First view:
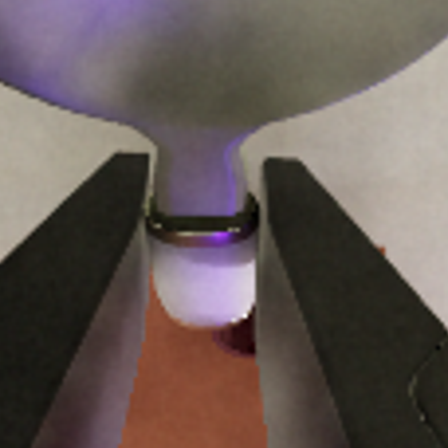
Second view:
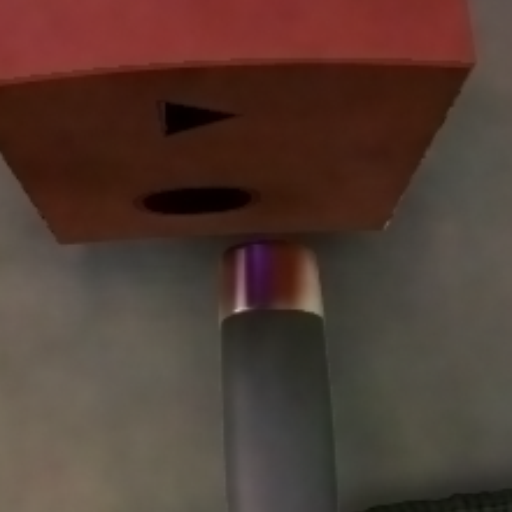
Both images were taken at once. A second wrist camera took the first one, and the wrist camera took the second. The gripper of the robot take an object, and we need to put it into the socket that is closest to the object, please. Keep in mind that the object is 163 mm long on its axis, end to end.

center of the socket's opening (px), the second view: (197,201)
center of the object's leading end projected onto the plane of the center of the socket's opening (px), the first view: (209,328)
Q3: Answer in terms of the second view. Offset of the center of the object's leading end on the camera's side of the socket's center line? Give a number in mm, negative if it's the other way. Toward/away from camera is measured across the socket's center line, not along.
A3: 0
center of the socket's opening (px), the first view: (262,325)
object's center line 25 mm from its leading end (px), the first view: (207,282)
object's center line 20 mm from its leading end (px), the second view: (274,373)
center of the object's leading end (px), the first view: (208,305)
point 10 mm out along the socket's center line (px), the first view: (264,301)
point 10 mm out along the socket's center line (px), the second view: (200,263)
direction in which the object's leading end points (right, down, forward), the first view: [0.08, 0.23, 0.97]
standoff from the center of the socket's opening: 9 mm
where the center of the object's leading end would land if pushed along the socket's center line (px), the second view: (263,197)
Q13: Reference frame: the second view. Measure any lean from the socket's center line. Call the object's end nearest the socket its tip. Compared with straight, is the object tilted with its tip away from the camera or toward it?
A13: It's tilted with its tip away from the camera.
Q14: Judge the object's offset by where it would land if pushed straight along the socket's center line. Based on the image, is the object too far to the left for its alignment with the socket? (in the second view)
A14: No
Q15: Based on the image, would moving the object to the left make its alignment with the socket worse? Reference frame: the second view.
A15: No
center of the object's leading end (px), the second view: (267,256)
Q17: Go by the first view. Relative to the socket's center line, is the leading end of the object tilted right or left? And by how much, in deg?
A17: 1° left
